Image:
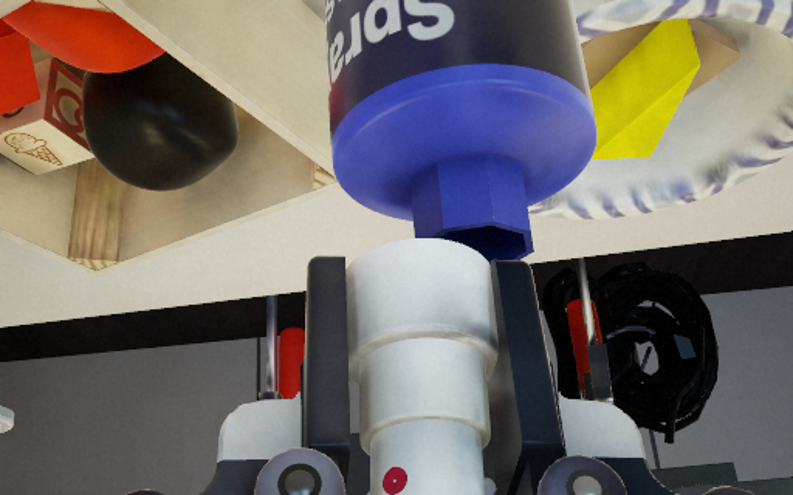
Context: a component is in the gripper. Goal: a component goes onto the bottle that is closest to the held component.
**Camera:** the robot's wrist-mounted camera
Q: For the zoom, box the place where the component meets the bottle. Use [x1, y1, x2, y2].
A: [240, 125, 610, 495]
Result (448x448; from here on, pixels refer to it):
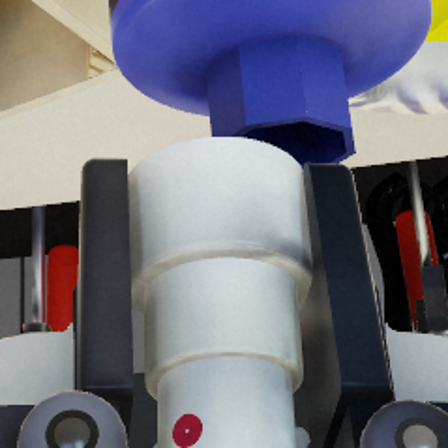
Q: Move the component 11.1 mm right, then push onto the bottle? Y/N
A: No. Swing the component's tail end 9.1° farther from the camera, pivoting on its leading end. Then make that move, and push it straight on.
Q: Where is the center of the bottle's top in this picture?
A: (285, 151)
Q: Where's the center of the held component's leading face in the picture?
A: (214, 189)
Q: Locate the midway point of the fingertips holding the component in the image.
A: (213, 204)
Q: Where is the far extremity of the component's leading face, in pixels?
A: (221, 236)
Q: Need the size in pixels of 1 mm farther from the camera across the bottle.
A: 2.9
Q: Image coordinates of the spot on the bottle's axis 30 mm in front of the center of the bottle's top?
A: (308, 346)
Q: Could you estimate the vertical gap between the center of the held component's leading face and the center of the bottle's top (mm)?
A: 5.2
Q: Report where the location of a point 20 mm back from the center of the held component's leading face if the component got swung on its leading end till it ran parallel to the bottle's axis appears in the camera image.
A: (225, 318)
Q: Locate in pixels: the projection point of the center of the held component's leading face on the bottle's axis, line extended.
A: (289, 183)
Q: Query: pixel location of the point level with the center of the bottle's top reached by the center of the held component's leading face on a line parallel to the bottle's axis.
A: (211, 158)
